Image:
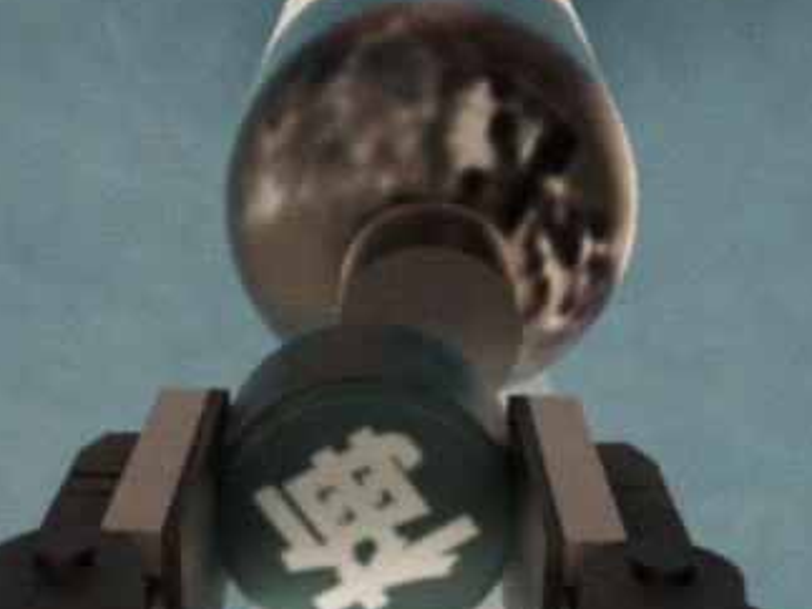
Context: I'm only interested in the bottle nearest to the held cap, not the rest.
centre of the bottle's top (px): x=429, y=334
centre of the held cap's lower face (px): x=367, y=451
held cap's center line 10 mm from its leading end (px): x=365, y=499
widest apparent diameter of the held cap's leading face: 286 px
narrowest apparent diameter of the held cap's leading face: 252 px
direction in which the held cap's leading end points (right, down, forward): [0.03, -0.42, 0.91]
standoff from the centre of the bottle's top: 40.0 mm
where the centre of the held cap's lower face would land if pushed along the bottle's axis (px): x=377, y=304
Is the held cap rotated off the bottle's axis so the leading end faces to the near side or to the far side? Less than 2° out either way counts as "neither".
neither
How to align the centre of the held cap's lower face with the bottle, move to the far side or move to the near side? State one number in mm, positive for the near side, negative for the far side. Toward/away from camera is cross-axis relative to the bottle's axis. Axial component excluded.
-3.9
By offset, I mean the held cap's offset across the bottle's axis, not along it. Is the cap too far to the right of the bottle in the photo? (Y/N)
N
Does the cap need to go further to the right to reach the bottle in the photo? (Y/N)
Y
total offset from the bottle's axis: 7.8 mm
